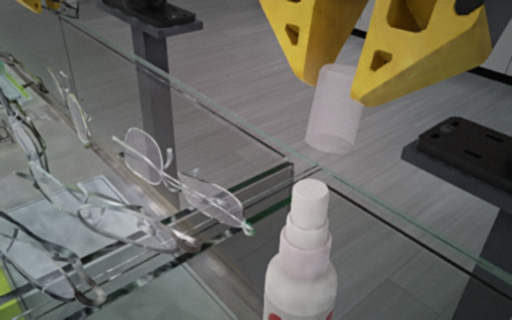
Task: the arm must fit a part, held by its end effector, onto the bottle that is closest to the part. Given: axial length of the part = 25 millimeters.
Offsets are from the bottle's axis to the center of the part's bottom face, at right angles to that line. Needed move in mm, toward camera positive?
7 mm
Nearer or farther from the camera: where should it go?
nearer
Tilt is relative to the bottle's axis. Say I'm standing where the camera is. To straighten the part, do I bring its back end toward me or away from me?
Toward
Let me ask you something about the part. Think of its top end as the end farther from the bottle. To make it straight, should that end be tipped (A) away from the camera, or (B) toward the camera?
B
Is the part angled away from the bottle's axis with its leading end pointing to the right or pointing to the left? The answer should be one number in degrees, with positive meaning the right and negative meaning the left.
-4.7
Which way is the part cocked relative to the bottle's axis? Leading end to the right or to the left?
left
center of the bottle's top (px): (311, 188)
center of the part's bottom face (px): (328, 142)
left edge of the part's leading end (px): (305, 137)
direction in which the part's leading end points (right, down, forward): [-0.14, 0.89, 0.43]
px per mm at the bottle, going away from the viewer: 1.7
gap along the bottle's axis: 0.015 m
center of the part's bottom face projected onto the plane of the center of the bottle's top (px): (323, 178)
